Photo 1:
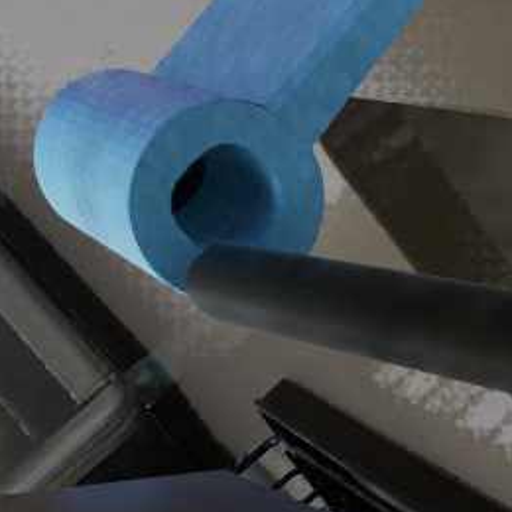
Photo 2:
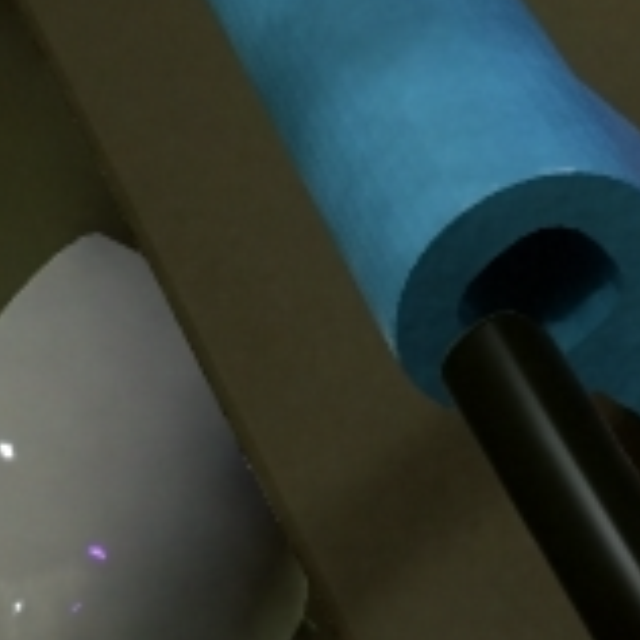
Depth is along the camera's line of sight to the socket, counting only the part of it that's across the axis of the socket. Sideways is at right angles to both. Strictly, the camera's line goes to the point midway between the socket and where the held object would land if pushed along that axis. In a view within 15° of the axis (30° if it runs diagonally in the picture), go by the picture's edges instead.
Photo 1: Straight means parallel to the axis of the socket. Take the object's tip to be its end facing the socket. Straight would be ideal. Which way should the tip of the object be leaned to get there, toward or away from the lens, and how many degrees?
Away from the lens, 2°
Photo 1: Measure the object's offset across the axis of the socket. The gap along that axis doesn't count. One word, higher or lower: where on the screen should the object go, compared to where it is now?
higher
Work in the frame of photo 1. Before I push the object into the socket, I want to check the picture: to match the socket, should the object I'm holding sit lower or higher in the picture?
higher
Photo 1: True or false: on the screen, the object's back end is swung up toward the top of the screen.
True
